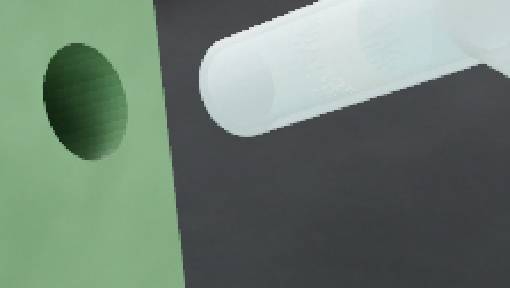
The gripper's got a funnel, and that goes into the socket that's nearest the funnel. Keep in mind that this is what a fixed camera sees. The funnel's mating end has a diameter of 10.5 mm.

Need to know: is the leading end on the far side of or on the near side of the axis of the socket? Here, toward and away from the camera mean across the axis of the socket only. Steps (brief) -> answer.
Leading end at (241, 86), socket at (85, 102)
Gap along the axis ≈ 22.2 mm
Pushed straight in, it lands at (83, 129)
Its miss has a component of 9.2 px to the near side
Scale that way ≈ 6.58 px/mm
Offset = 9.2 / 6.58 = 1.4 mm
=> near side
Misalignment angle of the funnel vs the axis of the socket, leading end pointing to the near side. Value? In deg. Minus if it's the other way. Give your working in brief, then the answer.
If it were straight, the funnel would be seen about 49° from end-on
It's seen about 37° from end-on
Its back end leans 49 - 37 = 12° to the near side, so its leading end points to the far side
=> -12
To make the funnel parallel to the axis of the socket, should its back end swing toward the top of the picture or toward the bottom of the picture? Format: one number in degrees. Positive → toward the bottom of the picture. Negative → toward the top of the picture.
+3
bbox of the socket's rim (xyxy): [43, 43, 127, 161]
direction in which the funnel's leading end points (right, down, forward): [-0.57, 0.23, 0.79]
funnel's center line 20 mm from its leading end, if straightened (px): (391, 45)
